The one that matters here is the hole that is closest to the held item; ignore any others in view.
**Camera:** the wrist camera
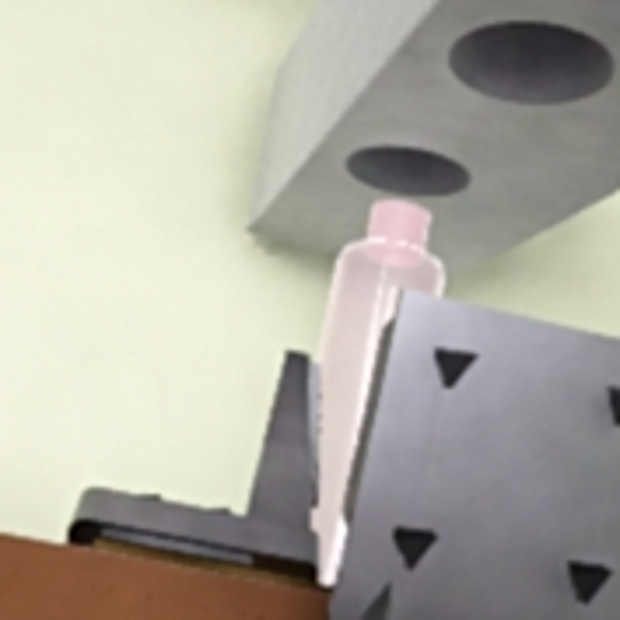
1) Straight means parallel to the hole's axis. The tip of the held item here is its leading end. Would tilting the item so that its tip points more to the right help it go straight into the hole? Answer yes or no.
no

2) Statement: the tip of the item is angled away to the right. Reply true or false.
true

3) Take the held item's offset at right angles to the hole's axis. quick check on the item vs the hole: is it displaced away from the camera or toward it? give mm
away from the camera, 2.8 mm

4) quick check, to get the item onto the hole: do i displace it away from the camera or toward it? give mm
toward the camera, 2.8 mm

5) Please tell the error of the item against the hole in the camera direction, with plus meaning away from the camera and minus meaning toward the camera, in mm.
+2.8 mm
